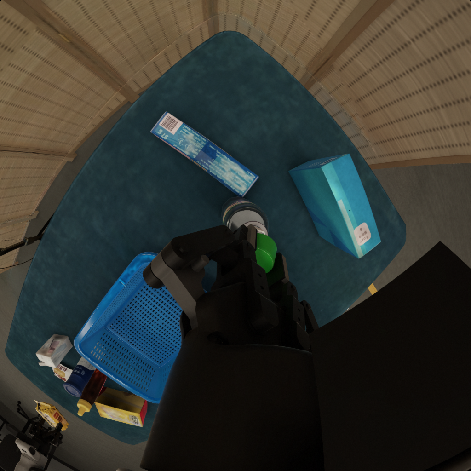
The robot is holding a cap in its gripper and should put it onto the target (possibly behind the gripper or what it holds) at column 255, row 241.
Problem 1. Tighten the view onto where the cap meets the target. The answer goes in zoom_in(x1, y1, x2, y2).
zoom_in(210, 180, 310, 280)
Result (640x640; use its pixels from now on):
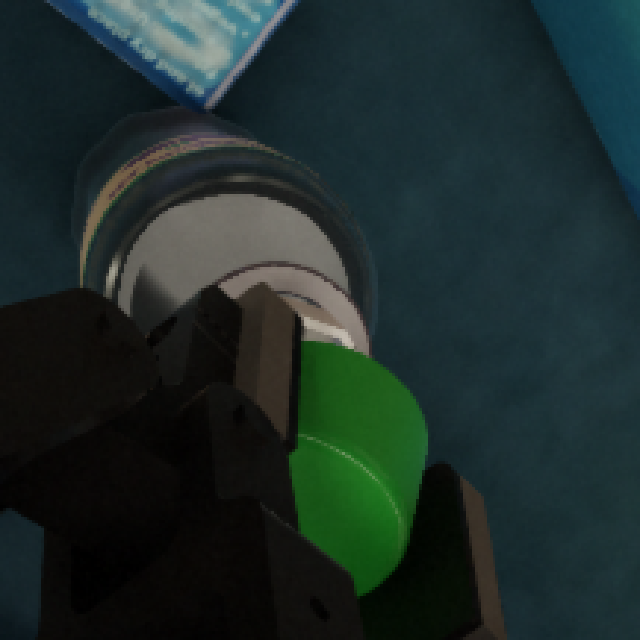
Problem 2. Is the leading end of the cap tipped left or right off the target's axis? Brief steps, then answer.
Leading end at (315, 433)
10 mm back along its center line: (300, 480)
If it were straight, that would be at (328, 454)
The difference has a component of 25.0 px left
At about 7.62 px/mm, that's 25.0 / 7.62 = 3.3 mm
Its tail end leans asin(3.3 / 10) = 19° that way, so its leading end points right
Answer: Right
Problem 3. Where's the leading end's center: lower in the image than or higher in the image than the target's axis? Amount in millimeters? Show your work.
Leading end at (315, 433), target at (292, 391)
Gap along the axis ≈ 32.1 mm
Pushed straight on, it lands at (279, 376)
Its miss has a component of 14.8 px up in the image
Scale that way ≈ 6.18 px/mm
Offset = 14.8 / 6.18 = 2.4 mm
Answer: Higher, 2.4 mm
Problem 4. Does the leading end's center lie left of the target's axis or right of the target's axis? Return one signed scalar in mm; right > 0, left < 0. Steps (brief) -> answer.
Leading end at (315, 433), target at (292, 391)
Gap along the axis ≈ 32.1 mm
Pushed straight on, it lands at (279, 376)
Its miss has a component of 13.2 px left
Scale that way ≈ 6.32 px/mm
Offset = 13.2 / 6.32 = 2.1 mm
Answer: -2.1
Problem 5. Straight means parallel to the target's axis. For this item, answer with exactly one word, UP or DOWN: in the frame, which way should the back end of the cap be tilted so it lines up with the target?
UP
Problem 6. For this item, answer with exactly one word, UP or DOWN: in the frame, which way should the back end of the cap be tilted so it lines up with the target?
UP
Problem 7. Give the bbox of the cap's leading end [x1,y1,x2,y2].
[205, 339, 427, 518]
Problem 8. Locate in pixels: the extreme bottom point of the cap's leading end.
(319, 518)
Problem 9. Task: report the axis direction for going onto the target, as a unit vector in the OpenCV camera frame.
[-0.07, -0.23, 0.97]
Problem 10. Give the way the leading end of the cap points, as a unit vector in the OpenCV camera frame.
[0.26, -0.57, 0.78]
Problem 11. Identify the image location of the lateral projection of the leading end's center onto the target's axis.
(329, 449)
